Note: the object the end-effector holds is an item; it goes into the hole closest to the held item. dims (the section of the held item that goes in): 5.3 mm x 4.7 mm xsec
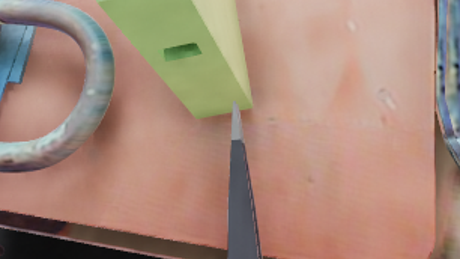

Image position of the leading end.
(235, 103)
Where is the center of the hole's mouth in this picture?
(180, 52)
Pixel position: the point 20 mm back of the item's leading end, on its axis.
(242, 218)
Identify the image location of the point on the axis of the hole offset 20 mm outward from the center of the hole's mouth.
(195, 158)
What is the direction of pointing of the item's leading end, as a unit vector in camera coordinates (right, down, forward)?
[-0.04, -0.92, 0.40]
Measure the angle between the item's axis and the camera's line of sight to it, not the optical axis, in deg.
72.1°
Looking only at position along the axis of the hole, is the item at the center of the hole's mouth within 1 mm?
no
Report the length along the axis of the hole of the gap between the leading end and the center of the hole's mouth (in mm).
11.7 mm
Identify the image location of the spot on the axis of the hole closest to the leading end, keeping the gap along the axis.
(188, 113)
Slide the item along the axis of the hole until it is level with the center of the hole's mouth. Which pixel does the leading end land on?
(225, 42)
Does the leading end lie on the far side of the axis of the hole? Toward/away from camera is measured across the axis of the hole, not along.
no
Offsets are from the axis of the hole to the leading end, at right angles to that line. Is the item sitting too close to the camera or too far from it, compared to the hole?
Too close
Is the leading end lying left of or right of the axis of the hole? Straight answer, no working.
right
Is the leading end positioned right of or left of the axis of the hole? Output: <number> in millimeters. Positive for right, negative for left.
8.5
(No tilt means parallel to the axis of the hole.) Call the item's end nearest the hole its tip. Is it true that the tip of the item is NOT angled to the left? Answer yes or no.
yes
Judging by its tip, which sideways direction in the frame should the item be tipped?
Left
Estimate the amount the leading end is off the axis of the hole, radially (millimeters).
8.6 mm
